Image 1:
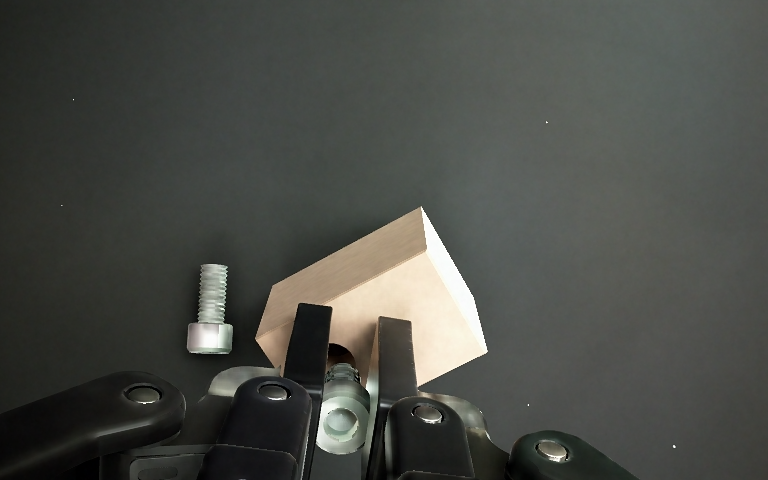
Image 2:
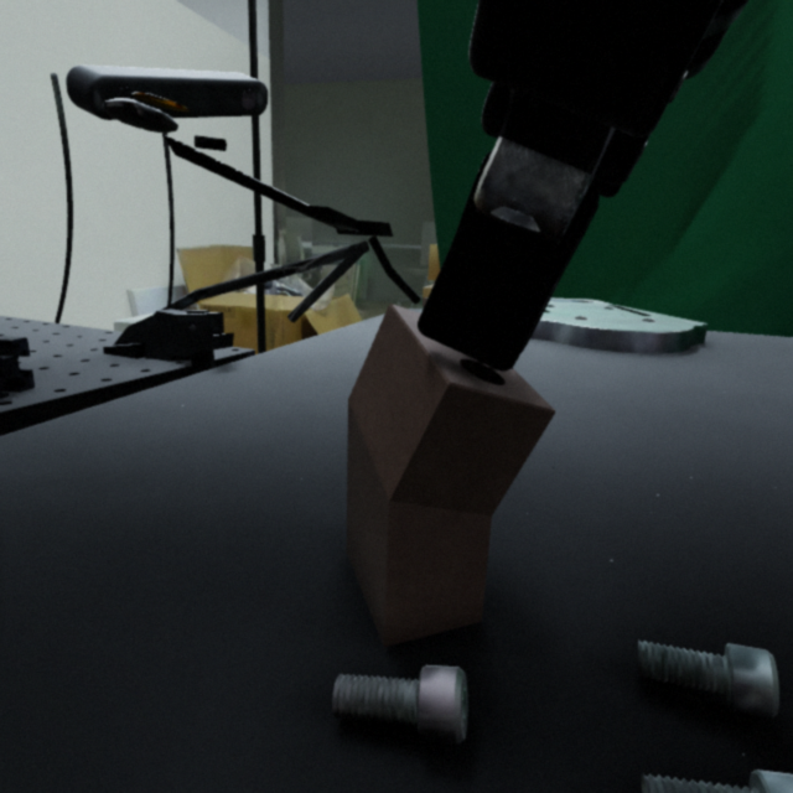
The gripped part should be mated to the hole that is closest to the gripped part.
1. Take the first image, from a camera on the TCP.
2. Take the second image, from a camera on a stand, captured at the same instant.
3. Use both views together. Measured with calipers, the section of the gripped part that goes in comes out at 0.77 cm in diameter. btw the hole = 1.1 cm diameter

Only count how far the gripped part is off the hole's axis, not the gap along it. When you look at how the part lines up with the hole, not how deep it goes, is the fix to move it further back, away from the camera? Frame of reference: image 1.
No

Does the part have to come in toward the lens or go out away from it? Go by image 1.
in

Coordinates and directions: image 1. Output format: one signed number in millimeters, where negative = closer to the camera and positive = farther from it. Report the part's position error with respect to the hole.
2

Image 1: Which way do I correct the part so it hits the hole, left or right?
left

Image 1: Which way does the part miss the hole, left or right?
right

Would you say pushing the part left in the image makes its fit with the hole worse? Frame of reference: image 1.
No

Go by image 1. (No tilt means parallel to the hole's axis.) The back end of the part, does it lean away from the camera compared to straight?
No

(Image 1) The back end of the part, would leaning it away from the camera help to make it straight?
Yes

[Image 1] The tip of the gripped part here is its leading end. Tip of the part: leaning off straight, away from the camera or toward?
Away
